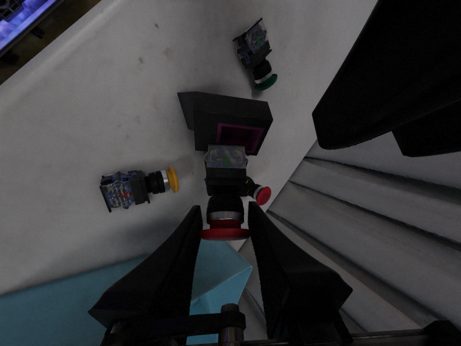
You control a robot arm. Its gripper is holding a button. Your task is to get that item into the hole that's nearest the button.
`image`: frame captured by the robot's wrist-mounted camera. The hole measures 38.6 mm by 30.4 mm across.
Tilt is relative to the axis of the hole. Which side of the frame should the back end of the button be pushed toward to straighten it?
Right

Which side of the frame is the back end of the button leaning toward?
Left

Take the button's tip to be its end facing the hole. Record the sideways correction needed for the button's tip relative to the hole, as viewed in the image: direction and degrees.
Left, 1.8°

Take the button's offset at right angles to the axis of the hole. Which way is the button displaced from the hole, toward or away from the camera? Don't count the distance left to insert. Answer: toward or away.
toward

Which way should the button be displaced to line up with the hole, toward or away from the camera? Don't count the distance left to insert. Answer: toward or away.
away

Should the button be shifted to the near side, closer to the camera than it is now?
No

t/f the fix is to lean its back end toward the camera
true

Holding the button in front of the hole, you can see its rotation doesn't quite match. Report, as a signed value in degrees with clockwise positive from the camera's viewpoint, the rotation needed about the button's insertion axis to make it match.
+4.9 degrees

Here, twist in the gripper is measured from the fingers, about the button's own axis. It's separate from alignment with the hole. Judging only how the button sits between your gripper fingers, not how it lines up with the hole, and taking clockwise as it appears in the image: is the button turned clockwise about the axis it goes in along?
Yes

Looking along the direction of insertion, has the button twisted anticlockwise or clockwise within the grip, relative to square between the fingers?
clockwise

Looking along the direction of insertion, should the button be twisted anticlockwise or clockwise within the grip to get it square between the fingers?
anticlockwise

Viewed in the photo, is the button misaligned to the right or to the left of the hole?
Left

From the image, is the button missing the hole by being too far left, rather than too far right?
Yes
